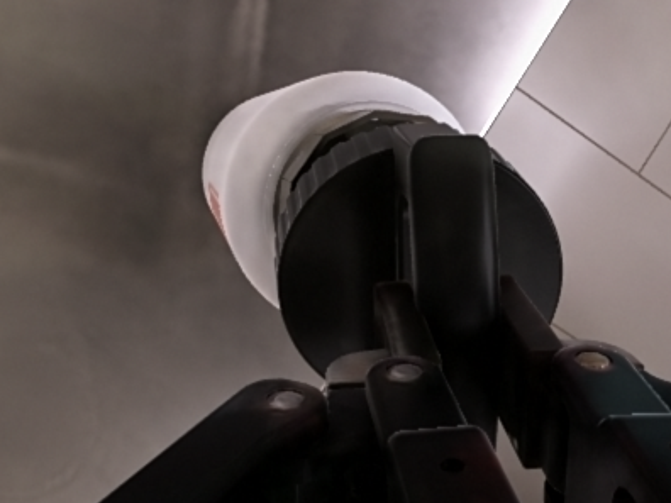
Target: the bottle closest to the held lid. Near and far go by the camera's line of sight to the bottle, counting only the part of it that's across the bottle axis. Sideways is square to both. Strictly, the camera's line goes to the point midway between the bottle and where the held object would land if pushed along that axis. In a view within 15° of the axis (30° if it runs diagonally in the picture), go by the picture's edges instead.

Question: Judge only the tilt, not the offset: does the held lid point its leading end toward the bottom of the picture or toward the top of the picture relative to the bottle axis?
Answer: up
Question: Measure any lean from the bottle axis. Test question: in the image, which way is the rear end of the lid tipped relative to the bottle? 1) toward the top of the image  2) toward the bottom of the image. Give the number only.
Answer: 2
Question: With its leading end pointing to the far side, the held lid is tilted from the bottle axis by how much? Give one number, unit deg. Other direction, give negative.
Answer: 1
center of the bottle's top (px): (391, 219)
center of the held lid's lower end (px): (407, 253)
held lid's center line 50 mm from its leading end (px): (445, 338)
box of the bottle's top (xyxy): [286, 111, 492, 322]
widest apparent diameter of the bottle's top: 213 px
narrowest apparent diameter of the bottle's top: 203 px
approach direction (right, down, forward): [-0.18, -0.12, 0.98]
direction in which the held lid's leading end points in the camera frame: [-0.05, -0.32, 0.95]
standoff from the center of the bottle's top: 25.7 mm
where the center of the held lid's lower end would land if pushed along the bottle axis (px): (382, 240)
